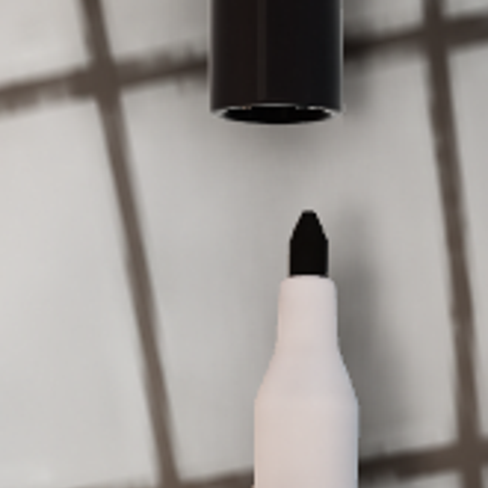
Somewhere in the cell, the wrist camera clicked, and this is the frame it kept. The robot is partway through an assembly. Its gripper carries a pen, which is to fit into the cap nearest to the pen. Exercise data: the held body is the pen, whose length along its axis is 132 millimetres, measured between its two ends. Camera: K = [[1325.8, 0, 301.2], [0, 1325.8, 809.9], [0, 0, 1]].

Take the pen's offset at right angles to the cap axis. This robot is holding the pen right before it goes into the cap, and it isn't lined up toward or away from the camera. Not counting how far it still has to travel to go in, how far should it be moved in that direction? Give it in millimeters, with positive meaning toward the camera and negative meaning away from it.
-10 mm
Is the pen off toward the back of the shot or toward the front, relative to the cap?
Toward the front
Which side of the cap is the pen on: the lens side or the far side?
the lens side
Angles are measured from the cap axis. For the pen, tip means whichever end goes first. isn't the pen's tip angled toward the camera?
no
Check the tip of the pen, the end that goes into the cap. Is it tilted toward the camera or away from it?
Away from it
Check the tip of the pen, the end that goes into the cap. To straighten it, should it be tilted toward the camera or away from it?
Toward the camera
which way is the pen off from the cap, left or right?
right
